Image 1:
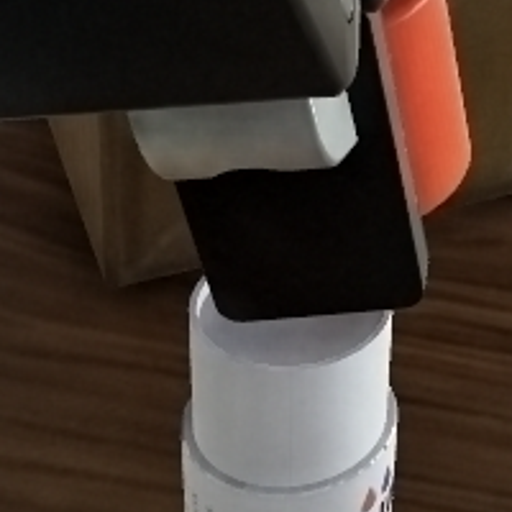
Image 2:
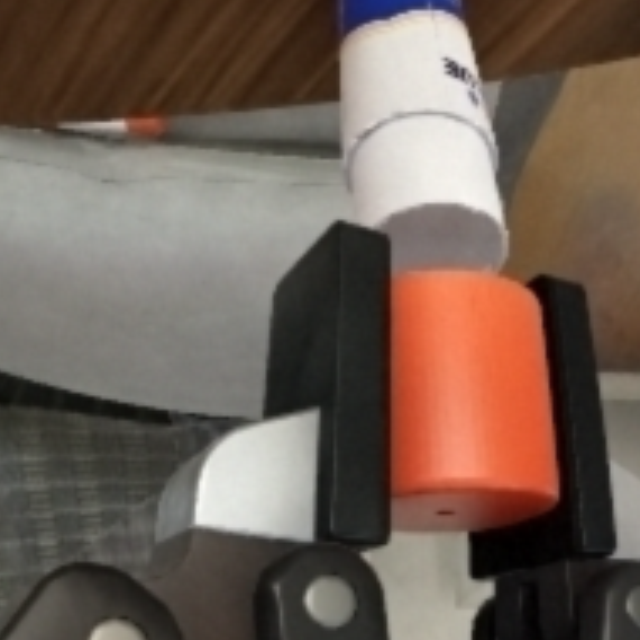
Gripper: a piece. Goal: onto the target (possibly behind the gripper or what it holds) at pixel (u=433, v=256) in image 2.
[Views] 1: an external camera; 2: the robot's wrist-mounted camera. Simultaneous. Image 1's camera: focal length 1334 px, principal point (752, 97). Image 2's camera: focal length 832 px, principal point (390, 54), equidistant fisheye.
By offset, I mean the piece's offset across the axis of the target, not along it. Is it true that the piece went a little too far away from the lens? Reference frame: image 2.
No

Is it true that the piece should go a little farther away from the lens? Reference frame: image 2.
Yes

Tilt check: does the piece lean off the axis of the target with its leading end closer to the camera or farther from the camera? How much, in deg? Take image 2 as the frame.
11° closer

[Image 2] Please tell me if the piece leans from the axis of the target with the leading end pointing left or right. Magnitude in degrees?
4° right

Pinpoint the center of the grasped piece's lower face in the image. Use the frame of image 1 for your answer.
(355, 166)

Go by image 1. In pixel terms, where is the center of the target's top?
(293, 301)

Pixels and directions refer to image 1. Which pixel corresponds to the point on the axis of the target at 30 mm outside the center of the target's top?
(295, 91)

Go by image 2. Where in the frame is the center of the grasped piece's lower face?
(437, 318)

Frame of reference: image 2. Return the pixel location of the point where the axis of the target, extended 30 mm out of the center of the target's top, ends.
(456, 431)

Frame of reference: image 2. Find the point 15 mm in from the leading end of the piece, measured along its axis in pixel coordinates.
(442, 427)

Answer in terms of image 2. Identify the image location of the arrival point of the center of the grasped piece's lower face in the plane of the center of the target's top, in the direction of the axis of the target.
(424, 222)

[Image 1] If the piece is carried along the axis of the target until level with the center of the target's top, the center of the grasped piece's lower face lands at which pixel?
(350, 278)
